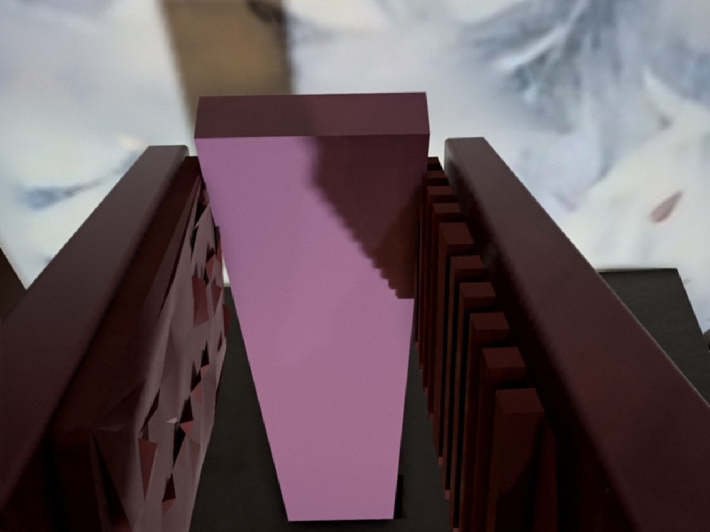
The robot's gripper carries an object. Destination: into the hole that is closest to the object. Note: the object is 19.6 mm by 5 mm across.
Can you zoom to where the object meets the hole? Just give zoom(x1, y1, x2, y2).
zoom(130, 192, 470, 532)
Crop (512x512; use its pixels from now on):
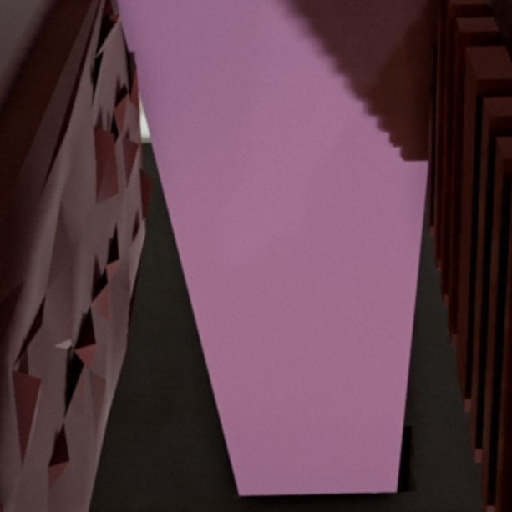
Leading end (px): [317, 473]
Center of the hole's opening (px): [324, 461]
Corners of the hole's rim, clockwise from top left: [235, 433], [411, 426], [417, 491], [234, 499]
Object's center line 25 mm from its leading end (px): [312, 399]
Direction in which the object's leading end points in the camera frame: [0.01, 0.57, 0.82]
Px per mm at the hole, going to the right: 7.6
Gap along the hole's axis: 5.4 mm
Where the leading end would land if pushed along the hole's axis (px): [319, 491]
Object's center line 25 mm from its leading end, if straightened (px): [311, 379]
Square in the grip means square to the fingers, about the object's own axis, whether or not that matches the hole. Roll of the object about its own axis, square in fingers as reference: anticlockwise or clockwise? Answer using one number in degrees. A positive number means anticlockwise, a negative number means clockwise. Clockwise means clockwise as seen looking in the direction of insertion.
-1
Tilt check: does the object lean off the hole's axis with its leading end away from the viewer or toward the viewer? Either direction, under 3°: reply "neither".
Away
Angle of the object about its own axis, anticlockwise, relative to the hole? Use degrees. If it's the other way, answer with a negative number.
-1
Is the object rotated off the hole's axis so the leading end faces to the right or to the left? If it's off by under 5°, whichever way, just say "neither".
neither
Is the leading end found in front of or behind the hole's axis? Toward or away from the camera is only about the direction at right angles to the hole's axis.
In front
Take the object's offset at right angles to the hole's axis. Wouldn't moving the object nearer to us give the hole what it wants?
No
